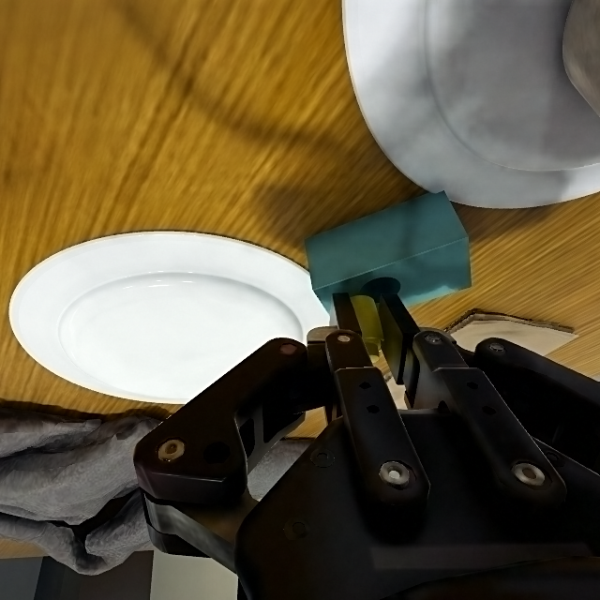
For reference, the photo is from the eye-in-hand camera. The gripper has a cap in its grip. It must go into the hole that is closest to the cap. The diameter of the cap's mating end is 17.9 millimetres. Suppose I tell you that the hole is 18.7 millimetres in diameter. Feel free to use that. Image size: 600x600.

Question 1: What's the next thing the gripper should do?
Swing the cap's tail end 3.0° right and 3.6° toward the camera, pivoting on its leading end. Move the cap 11 mm right and 2 mm toward the camera. Then push it straight in.
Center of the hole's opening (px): (379, 290)
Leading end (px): (357, 304)
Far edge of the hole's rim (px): (382, 302)
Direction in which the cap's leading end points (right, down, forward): [-0.08, -0.84, 0.53]
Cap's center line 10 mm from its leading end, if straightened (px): (361, 322)
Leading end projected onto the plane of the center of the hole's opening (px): (356, 299)
